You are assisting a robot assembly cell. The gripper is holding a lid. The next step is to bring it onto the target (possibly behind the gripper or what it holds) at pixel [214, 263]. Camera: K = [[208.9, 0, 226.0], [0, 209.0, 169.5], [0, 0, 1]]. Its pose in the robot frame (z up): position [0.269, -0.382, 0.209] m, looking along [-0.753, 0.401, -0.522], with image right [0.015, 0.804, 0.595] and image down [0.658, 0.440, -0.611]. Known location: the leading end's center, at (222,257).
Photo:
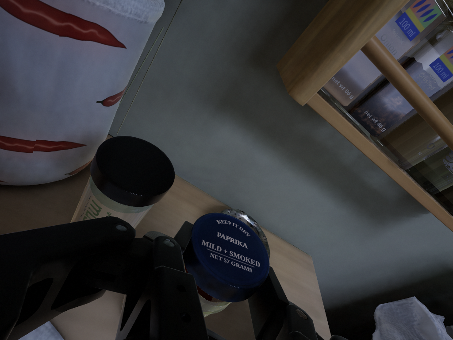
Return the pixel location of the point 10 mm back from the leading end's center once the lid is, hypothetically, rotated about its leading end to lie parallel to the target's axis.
(232,250)
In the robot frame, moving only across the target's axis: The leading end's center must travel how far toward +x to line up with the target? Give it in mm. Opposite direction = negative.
1
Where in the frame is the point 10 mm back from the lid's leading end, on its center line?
(230,247)
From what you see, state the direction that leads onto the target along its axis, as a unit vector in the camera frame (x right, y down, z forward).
[-0.59, 0.61, 0.52]
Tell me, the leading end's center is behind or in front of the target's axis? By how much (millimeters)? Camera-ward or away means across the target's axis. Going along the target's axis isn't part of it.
1 mm behind
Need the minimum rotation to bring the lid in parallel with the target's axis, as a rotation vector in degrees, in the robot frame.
[-9, 11, 0]
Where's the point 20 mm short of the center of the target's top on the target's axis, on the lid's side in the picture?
(234,250)
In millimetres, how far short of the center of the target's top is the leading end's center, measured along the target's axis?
8 mm
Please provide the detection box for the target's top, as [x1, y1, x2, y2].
[181, 229, 243, 307]
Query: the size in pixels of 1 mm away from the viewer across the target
1.3
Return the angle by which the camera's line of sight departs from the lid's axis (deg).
45.1
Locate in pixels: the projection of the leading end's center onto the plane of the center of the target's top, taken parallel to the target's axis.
(215,262)
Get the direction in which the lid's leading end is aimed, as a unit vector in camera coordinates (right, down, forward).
[-0.44, 0.79, 0.43]
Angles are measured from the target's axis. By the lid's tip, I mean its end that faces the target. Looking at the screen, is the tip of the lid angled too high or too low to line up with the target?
Too low
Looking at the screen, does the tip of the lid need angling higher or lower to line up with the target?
Higher
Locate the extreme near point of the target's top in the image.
(186,282)
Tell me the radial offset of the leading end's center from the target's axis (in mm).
1
